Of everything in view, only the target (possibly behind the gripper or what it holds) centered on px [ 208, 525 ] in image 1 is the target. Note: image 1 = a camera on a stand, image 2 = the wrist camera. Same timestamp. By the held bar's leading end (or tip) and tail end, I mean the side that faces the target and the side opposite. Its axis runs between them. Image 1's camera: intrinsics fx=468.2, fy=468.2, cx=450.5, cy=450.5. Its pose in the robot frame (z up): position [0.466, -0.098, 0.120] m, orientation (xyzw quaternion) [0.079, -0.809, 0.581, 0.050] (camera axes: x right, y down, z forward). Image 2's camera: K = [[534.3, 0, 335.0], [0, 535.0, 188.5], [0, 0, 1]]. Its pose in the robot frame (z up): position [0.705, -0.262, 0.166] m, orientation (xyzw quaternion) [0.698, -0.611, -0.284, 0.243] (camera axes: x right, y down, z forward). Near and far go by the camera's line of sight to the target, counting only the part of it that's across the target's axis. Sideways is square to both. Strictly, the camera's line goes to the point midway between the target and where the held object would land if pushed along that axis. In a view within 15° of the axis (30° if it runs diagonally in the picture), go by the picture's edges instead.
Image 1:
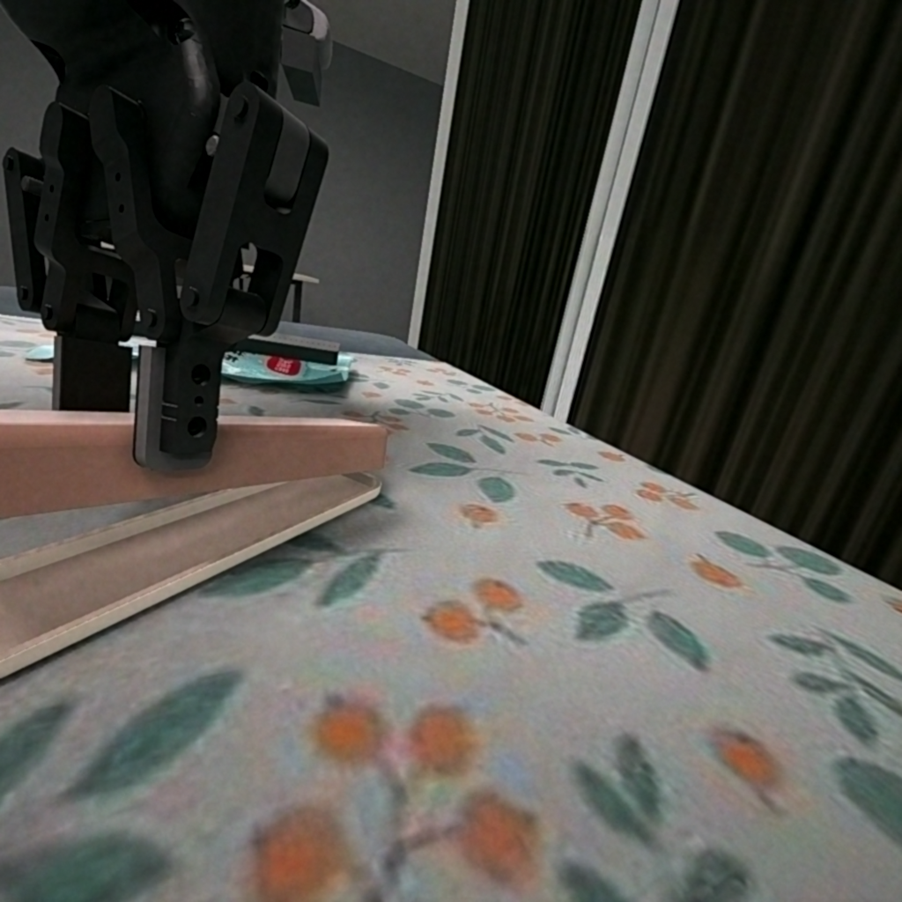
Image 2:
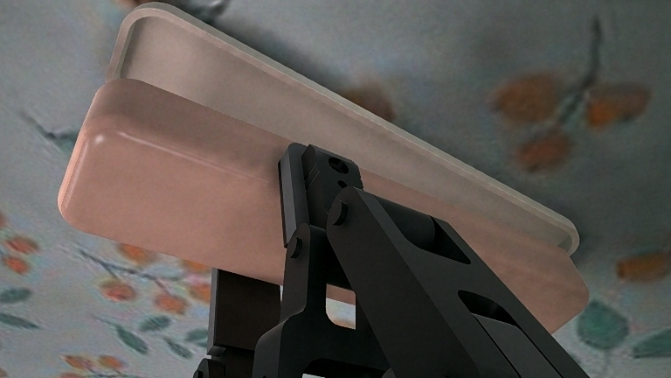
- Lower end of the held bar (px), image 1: [216, 476]
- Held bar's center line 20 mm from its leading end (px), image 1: [219, 428]
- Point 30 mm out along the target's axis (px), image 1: [208, 460]
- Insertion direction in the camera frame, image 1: [-0.17, 0.93, 0.32]
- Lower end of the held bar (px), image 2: [359, 221]
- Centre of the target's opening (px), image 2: [360, 174]
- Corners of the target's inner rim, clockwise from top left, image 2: [137, 3], [584, 240], [510, 290], [107, 100]
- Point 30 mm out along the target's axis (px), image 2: [354, 231]
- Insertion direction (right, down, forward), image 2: [0.10, -0.69, 0.72]
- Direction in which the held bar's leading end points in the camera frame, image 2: [-0.12, -0.65, 0.75]
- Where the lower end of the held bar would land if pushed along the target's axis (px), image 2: [363, 179]
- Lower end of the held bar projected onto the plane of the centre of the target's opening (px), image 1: [215, 525]
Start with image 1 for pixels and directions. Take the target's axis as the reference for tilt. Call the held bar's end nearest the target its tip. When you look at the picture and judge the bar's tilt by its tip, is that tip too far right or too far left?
The tip is too far left.
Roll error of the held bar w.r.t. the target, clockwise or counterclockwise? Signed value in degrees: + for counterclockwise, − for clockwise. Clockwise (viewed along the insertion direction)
-1
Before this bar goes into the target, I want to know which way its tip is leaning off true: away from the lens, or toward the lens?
Toward the lens
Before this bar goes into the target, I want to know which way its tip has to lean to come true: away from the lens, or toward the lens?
Away from the lens
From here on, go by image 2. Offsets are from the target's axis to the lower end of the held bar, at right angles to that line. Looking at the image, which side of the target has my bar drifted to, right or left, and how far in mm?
Right, 1 mm
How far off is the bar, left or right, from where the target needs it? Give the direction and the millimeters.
1 mm right
